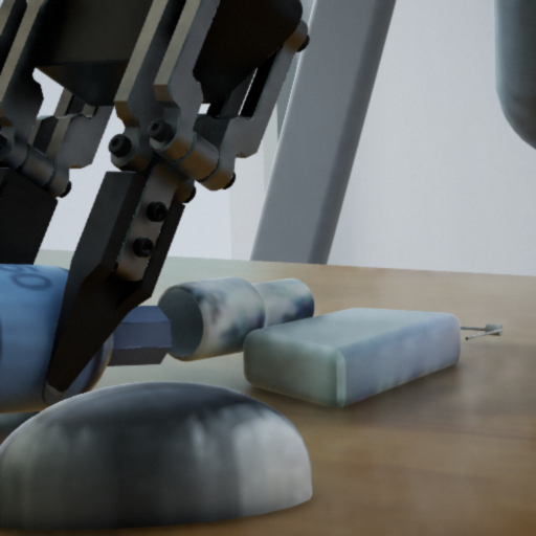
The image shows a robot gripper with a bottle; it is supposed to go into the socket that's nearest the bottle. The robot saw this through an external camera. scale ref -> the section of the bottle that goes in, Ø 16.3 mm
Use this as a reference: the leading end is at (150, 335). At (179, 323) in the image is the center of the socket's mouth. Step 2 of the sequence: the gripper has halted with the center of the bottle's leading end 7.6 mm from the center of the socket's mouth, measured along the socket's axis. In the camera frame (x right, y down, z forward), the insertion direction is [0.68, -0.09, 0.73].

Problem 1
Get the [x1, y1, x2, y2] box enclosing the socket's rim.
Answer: [156, 289, 203, 356]
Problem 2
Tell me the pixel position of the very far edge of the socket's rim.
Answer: (156, 326)
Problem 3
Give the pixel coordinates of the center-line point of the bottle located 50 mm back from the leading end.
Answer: (12, 338)
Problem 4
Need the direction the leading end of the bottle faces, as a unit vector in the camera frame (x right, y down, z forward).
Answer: [0.67, 0.01, 0.74]
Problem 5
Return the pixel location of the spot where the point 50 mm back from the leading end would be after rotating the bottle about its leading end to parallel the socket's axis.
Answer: (11, 358)
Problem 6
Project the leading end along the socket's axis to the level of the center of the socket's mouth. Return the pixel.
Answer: (170, 332)
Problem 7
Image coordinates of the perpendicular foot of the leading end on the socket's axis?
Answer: (159, 326)
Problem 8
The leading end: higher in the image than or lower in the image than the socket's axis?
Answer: Lower
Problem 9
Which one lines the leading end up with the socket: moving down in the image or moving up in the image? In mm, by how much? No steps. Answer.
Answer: Up, 2.2 mm
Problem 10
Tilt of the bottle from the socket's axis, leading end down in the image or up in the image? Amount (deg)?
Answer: Down, 6°
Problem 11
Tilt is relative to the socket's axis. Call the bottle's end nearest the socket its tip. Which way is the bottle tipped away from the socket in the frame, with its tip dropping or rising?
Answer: dropping
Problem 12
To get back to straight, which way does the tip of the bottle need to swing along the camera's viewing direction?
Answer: Toward the camera
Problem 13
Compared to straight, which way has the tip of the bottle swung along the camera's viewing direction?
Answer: Away from the camera
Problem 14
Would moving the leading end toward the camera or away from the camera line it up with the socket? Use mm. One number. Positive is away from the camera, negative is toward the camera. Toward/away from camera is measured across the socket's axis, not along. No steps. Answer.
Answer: -4.3
